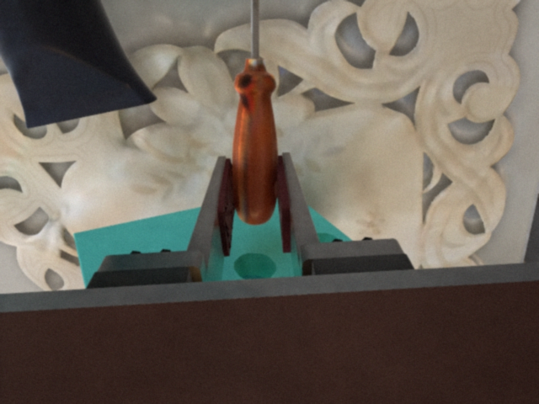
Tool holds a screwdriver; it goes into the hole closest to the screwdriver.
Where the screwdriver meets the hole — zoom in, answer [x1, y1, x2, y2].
[70, 30, 370, 330]
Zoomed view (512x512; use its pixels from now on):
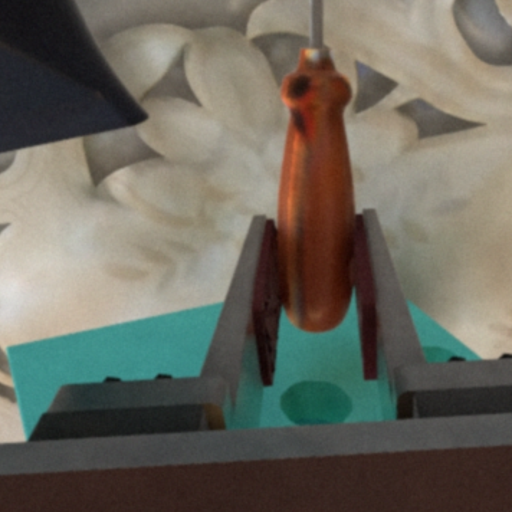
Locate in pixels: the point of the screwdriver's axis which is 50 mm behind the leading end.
(316, 139)
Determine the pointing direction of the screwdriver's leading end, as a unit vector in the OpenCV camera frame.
[-0.02, 0.92, 0.40]
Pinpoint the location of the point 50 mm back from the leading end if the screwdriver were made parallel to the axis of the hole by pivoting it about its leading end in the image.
(333, 145)
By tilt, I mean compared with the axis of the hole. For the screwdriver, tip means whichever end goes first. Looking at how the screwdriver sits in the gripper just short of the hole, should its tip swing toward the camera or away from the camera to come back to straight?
Its tip should swing 6° away from the camera.
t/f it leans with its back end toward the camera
false
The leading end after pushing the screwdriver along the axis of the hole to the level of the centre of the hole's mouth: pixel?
(308, 408)
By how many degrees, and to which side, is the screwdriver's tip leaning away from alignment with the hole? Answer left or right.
5 degrees, right
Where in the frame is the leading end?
(316, 326)
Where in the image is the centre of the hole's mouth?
(316, 403)
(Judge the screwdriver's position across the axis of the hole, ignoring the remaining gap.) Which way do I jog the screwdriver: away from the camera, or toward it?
away
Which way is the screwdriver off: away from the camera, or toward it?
toward
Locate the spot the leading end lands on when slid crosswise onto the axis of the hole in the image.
(324, 322)
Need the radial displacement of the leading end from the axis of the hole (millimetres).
3.3 mm
